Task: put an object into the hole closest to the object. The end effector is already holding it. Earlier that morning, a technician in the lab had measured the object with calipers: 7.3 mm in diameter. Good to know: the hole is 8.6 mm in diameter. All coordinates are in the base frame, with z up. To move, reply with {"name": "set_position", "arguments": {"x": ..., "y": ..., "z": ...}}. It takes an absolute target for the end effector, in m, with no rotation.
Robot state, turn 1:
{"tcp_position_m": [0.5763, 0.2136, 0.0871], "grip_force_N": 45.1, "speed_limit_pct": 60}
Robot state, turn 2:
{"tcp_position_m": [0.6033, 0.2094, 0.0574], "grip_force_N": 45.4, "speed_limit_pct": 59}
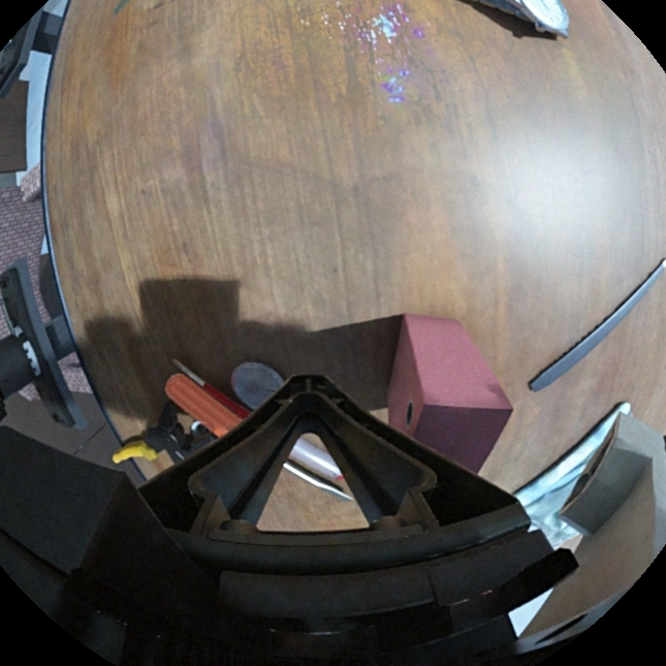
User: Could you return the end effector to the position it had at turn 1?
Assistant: {"name": "set_position", "arguments": {"x": 0.5763, "y": 0.2136, "z": 0.0871}}
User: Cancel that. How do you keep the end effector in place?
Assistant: {"name": "set_position", "arguments": {"x": 0.6033, "y": 0.2094, "z": 0.0574}}
